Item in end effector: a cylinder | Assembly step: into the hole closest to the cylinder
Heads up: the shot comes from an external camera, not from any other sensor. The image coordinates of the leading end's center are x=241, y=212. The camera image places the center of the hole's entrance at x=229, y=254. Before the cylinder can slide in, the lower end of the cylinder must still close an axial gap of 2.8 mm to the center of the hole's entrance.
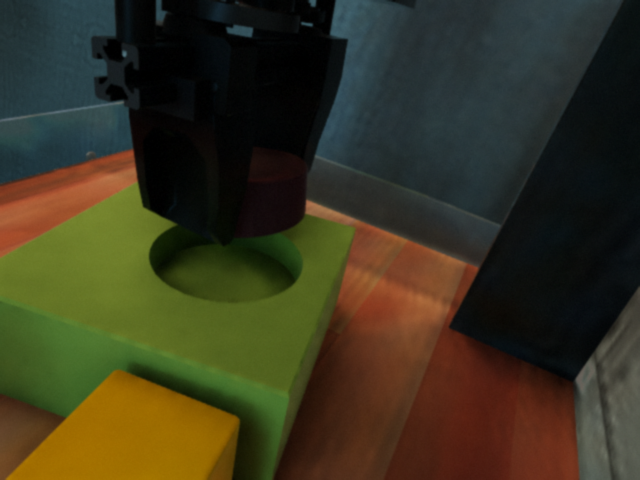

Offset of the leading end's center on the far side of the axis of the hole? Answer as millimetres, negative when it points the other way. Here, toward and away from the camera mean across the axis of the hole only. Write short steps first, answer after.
Leading end at x=241, y=212, hole at x=229, y=254
Gap along the axis ≈ 2.8 mm
Pushed straight in, it lands at x=240, y=219
Its miss has a component of 35.5 px further from the camera
Scale that way ≈ 1.7 px/mm
Offset = 35.5 / 1.7 = 20.9 mm
So: 20.9

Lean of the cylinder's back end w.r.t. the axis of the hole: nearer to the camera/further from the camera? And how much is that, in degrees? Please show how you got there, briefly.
Leading end at x=241, y=212
10 mm back along its center line: x=241, y=182
If it were straight, that would be at x=244, y=183
The difference has a component of 1.3 px further from the camera
At about 1.32 px/mm, that's 1.3 / 1.32 = 1.0 mm
Its back end leans asin(1.0 / 10) = 6° that way, so its leading end points nearer to the camera
So: further, 6 degrees

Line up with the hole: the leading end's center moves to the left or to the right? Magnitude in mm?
left, 2.4 mm

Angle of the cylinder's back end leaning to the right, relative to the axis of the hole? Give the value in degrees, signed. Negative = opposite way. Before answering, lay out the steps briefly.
Leading end at x=241, y=212
10 mm back along its center line: x=241, y=182
If it were straight, that would be at x=244, y=183
The difference has a component of 3.7 px to the left
At about 3.29 px/mm, that's 3.7 / 3.29 = 1.1 mm
Its back end leans asin(1.1 / 10) = 6° that way, so its leading end points to the right
So: -6

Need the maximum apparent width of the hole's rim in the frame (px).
154 px

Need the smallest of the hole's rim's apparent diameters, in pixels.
84 px

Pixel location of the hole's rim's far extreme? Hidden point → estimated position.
x=233, y=218

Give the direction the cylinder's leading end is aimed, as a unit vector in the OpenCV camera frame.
[-0.06, 0.90, 0.43]

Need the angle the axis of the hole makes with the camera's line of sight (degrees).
57 degrees

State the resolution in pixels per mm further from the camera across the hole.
2.0

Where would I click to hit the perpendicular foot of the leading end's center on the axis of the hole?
x=229, y=245
